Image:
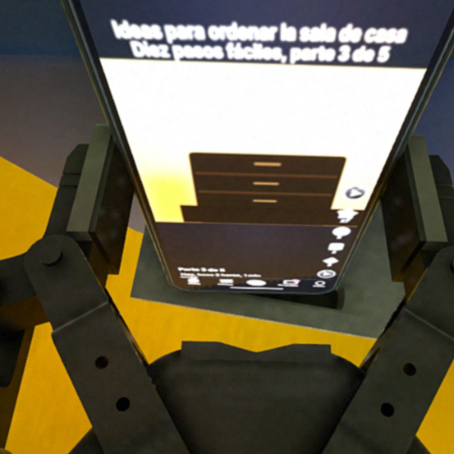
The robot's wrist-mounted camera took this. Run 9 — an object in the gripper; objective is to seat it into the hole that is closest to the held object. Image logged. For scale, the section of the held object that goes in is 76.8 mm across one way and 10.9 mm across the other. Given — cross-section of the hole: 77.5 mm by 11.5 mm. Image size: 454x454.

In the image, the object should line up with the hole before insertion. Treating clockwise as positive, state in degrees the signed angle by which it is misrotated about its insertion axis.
-8°
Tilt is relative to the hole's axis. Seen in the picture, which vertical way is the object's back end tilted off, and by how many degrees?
Up, 18°
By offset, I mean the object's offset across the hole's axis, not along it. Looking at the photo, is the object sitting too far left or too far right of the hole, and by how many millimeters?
Too far left, 5.2 mm
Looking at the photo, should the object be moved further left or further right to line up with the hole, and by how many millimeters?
Further right, 5.2 mm
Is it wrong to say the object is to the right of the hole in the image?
Yes
